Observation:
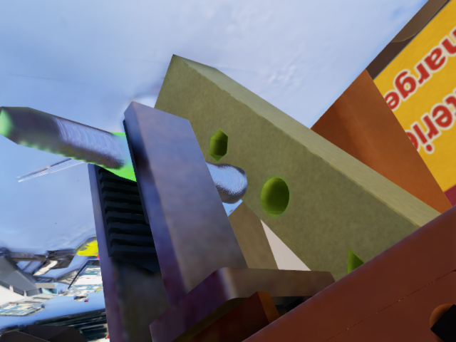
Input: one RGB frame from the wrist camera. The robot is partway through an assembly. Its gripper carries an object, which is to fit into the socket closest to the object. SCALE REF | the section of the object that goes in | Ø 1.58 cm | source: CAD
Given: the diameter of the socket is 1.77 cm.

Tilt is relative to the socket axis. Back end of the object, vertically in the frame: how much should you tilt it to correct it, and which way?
8°, down
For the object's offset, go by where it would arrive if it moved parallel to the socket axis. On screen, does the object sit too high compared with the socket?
Yes
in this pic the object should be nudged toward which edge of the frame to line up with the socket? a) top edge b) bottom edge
b
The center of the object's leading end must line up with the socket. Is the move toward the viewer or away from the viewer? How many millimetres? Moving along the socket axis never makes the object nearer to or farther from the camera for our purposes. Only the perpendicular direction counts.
0.7 mm away
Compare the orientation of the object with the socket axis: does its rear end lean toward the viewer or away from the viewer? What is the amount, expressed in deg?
1° toward
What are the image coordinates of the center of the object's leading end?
[238, 186]
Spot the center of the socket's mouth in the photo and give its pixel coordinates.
[274, 196]
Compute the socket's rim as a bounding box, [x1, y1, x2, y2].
[261, 177, 289, 215]
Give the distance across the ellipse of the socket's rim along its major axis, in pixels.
38
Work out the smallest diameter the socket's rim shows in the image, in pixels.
28
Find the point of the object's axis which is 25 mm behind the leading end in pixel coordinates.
[191, 173]
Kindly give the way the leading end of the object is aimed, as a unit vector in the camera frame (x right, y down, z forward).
[0.74, 0.23, 0.63]
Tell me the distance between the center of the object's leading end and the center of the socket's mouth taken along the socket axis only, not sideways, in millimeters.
23.3
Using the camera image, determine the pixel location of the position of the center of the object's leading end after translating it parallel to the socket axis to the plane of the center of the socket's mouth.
[276, 190]
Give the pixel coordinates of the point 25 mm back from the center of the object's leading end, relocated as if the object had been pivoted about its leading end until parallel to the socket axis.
[189, 182]
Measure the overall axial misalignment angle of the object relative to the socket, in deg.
8
